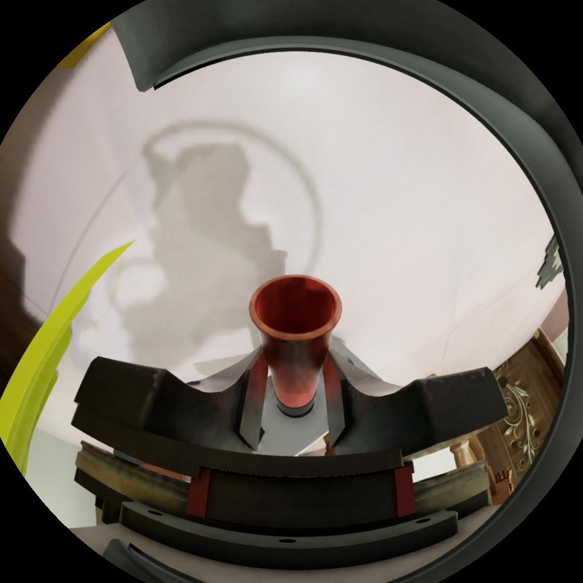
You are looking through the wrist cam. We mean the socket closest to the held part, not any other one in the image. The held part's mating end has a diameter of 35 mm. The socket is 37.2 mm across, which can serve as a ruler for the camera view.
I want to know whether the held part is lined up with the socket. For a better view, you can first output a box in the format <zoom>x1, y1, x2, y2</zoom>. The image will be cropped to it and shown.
<zoom>230, 310, 390, 470</zoom>
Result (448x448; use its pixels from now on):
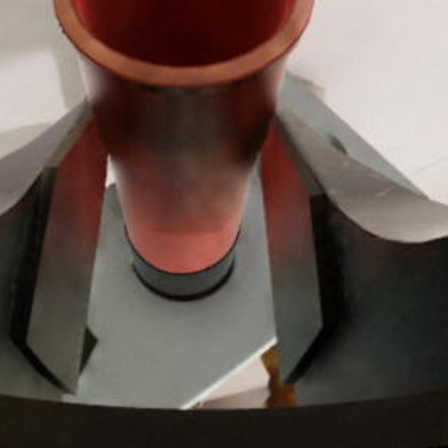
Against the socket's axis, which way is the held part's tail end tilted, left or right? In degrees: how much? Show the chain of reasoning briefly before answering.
Leading end at (182, 248)
50 mm back along its center line: (183, 183)
If it were straight, that would be at (184, 186)
The difference has a component of 2.1 px left
At about 3.68 px/mm, that's 2.1 / 3.68 = 0.6 mm
Its tail end leans asin(0.6 / 50) = 1° that way, so its leading end points right
So: 1° left
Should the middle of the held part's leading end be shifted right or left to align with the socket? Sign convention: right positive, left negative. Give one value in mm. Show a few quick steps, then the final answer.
Leading end at (182, 248), socket at (183, 252)
Gap along the axis ≈ 9.6 mm
Pushed straight in, it lands at (182, 257)
Its miss has a component of 1.3 px left
Scale that way ≈ 2.84 px/mm
Offset = 1.3 / 2.84 = 0.5 mm
So: 0.5
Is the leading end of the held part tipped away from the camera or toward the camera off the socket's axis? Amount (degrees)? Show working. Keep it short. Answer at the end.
Leading end at (182, 248)
50 mm back along its center line: (183, 183)
If it were straight, that would be at (184, 186)
The difference has a component of 2.9 px away from the camera
At about 3.22 px/mm, that's 2.9 / 3.22 = 0.9 mm
Its tail end leans asin(0.9 / 50) = 1° that way, so its leading end points toward the camera
So: 1° toward
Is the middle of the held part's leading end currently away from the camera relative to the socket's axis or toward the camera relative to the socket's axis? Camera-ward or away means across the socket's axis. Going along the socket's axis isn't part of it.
Toward
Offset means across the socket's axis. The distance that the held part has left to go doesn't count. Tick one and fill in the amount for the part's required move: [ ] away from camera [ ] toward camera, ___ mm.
Away from camera, 1.7 mm
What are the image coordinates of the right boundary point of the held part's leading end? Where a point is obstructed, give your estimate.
(233, 249)
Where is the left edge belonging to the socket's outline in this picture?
(130, 250)
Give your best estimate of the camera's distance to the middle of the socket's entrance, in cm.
23.1 cm
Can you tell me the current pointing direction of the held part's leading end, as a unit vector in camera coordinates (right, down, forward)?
[0.01, 0.75, 0.66]
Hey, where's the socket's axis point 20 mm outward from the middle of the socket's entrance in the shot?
(184, 232)
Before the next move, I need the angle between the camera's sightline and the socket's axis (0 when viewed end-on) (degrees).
20
